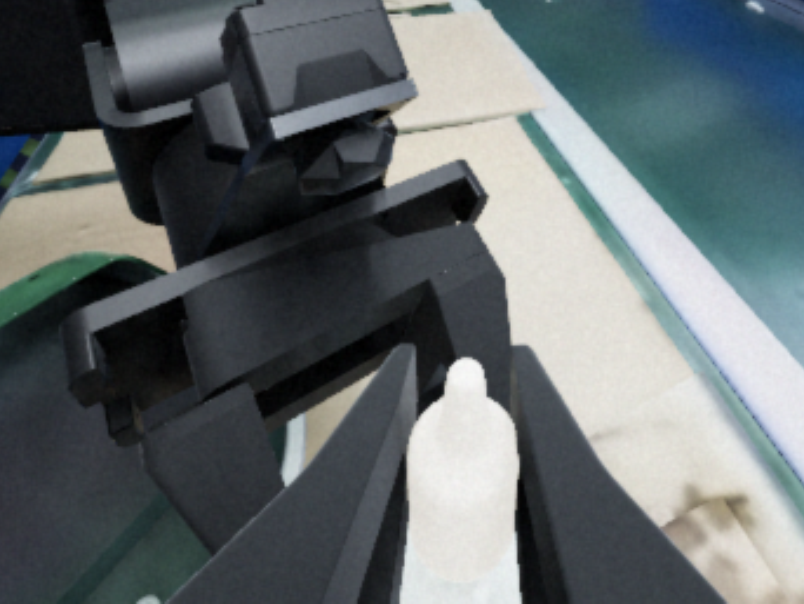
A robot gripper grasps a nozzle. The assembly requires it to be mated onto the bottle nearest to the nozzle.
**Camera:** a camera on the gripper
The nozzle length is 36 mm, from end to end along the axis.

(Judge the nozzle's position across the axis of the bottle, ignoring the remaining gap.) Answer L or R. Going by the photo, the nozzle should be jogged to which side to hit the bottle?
L

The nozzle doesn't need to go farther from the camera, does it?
Yes, it does.

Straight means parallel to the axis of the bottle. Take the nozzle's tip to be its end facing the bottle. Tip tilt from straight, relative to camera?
2° away from the camera.
